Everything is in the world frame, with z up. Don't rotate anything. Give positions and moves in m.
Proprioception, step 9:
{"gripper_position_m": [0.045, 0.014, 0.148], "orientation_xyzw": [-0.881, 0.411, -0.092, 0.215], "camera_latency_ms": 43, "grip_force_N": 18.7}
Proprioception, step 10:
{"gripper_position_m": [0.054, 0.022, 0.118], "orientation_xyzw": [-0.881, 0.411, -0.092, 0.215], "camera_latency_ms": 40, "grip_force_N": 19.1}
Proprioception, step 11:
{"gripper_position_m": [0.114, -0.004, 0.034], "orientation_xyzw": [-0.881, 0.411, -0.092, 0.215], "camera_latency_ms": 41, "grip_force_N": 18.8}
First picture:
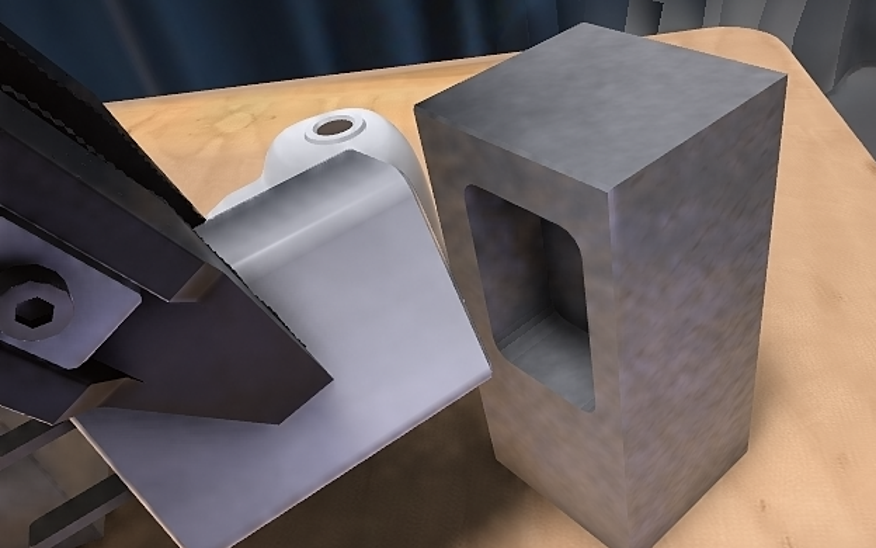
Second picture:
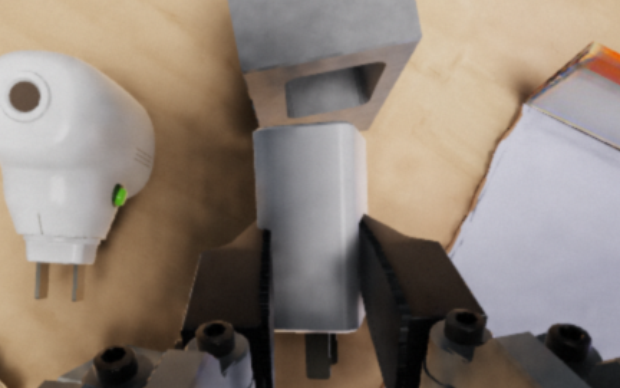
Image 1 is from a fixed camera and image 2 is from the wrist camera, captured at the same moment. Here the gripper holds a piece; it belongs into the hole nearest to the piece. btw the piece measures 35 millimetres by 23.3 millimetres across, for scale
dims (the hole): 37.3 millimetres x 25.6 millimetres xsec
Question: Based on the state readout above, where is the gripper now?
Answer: [0.114, -0.004, 0.034]

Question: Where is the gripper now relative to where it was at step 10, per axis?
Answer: [0.060, -0.026, -0.084]
